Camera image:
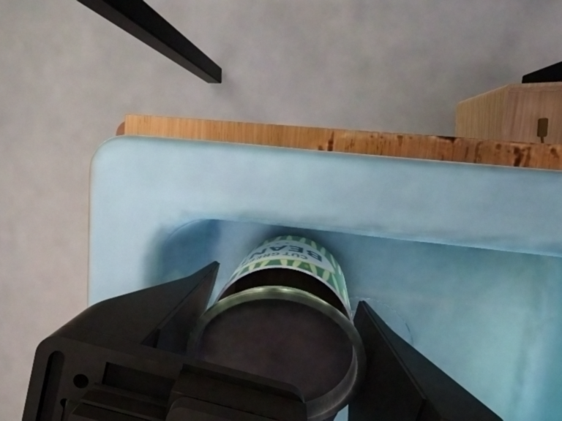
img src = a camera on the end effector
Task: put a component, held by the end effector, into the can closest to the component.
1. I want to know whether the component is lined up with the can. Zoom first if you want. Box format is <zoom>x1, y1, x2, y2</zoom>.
<zoom>150, 141, 430, 421</zoom>
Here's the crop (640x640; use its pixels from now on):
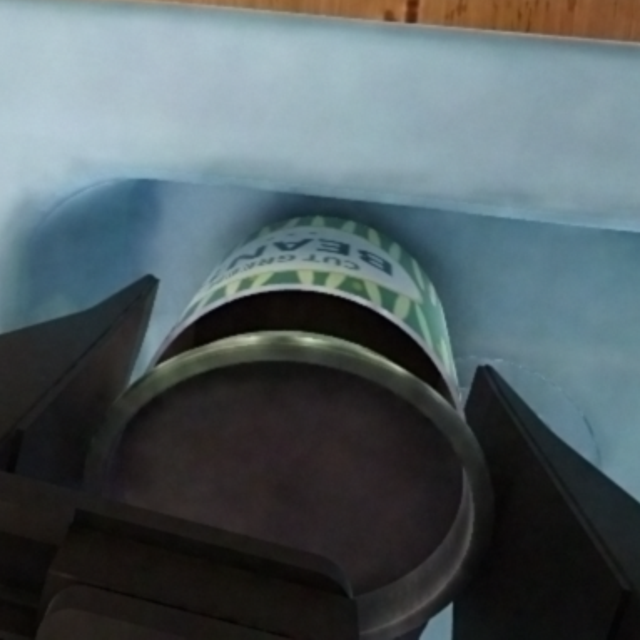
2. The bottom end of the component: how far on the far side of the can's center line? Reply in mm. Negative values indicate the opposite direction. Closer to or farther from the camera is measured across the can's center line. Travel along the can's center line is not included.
-1.1
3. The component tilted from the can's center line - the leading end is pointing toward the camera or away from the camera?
toward
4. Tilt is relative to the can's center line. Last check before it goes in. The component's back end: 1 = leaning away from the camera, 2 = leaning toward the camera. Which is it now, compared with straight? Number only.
1
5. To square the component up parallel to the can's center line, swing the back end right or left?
left
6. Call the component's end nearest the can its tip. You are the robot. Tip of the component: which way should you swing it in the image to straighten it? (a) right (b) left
a
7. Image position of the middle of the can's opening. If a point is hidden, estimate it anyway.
(296, 447)
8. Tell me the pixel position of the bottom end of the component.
(290, 471)
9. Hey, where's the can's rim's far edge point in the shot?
(265, 593)
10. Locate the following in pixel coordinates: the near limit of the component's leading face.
(323, 333)
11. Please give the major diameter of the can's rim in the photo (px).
329 px
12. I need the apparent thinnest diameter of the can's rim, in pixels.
303 px
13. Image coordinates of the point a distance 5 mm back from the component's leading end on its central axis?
(287, 493)
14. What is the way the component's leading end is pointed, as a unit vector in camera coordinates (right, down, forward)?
[0.07, -0.40, 0.91]
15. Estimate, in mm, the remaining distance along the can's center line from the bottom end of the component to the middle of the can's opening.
10.3 mm
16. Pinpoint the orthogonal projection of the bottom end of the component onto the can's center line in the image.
(290, 477)
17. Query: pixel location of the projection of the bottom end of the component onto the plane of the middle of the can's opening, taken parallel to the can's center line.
(296, 442)
